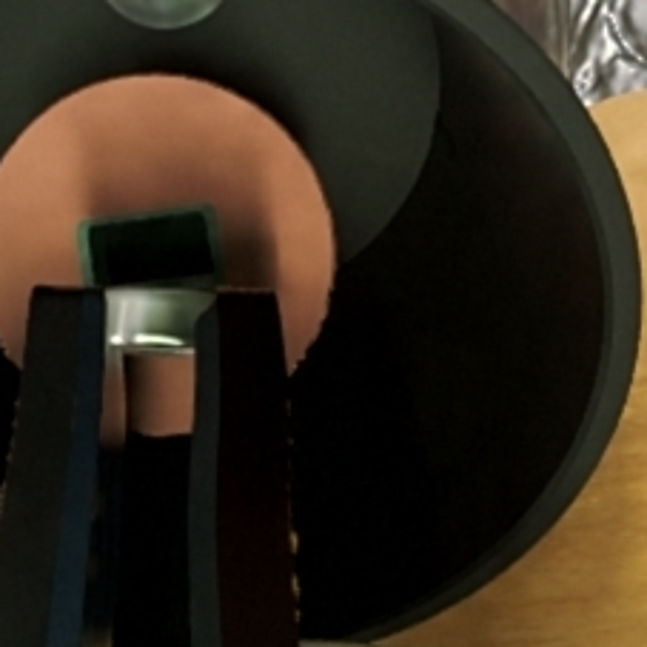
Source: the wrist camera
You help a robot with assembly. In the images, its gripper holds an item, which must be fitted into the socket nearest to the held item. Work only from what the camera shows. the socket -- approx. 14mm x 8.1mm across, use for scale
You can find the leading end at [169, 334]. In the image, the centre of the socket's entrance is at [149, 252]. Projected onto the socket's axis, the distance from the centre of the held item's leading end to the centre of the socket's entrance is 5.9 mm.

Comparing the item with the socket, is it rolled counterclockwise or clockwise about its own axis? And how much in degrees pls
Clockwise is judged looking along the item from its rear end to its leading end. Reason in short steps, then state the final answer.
Across its leading end, its midline runs from [128, 332] to [212, 336]
Matched to the socket, that would run from [128, 339] to [211, 329]
So it's rolled about 10° clockwise
Final answer: 10 degrees clockwise
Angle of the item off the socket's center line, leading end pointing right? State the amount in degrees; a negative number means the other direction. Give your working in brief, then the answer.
Leading end at [169, 334]
20 mm back along its center line: [161, 321]
If it were straight, that would be at [151, 365]
The difference has a component of 10.5 px right
At about 11.53 px/mm, that's 10.5 / 11.53 = 0.9 mm
Its rear end leans asin(0.9 / 20) = 3° that way, so its leading end points left
Final answer: -3
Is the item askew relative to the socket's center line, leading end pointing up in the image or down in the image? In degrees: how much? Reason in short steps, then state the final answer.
Leading end at [169, 334]
20 mm back along its center line: [161, 321]
If it were straight, that would be at [151, 365]
The difference has a component of 43.5 px up in the image
At about 11.63 px/mm, that's 43.5 / 11.63 = 3.7 mm
Its rear end leans asin(3.7 / 20) = 11° that way, so its leading end points down in the image
Final answer: 11 degrees down
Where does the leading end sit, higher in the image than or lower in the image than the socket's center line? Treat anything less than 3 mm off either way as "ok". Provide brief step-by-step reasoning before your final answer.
Leading end at [169, 334], socket at [149, 252]
Gap along the axis ≈ 5.9 mm
Pushed straight in, it lands at [174, 327]
Its miss has a component of 74.8 px down in the image
Scale that way ≈ 8.74 px/mm
Offset = 74.8 / 8.74 = 8.6 mm
Final answer: Lower
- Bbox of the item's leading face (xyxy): [126, 310, 212, 359]
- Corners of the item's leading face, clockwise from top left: [129, 310], [212, 314], [211, 359], [126, 354]
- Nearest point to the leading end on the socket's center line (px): [144, 255]
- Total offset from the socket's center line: 9.0 mm
